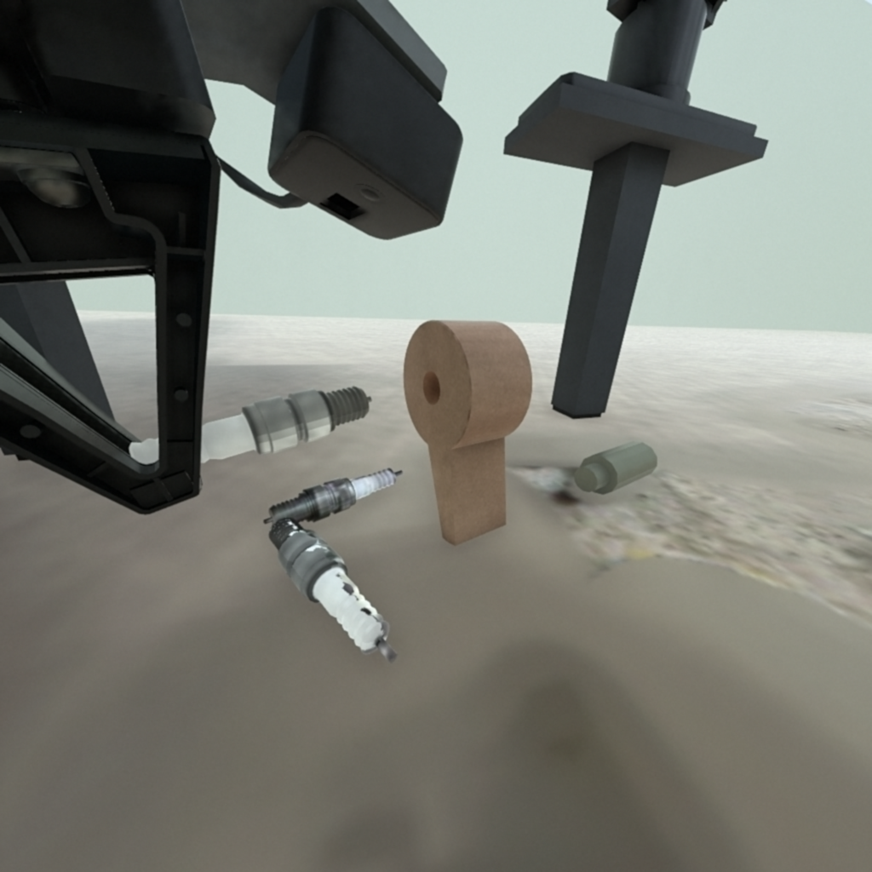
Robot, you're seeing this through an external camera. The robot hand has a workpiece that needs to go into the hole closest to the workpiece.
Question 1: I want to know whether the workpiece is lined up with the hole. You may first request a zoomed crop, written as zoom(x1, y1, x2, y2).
zoom(230, 270, 480, 520)
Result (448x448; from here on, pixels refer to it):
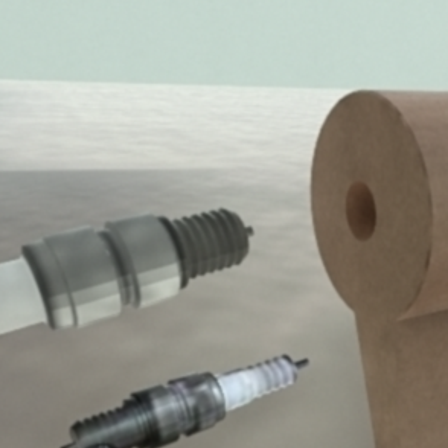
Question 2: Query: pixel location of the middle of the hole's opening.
(360, 211)
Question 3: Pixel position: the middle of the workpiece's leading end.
(253, 230)
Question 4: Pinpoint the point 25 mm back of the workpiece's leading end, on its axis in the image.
(145, 259)
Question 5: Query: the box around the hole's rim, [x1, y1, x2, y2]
[345, 181, 376, 241]
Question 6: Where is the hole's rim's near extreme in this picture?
(376, 209)
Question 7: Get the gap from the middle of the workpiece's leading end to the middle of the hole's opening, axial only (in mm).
29.1
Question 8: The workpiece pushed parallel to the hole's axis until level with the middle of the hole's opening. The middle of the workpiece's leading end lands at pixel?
(361, 217)
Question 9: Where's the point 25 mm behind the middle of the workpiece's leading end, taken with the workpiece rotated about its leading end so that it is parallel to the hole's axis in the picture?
(138, 243)
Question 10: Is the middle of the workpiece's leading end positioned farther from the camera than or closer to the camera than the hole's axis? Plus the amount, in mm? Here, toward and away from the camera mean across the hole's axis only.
0.3 mm closer
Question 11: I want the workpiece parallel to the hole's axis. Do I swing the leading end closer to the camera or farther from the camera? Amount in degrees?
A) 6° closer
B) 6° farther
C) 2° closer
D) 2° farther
A
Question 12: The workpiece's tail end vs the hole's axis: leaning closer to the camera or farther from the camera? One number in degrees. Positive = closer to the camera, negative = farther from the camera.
6
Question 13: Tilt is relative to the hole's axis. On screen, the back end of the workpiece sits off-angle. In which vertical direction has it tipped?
Down
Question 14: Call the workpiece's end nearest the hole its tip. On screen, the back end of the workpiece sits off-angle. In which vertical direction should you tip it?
Up
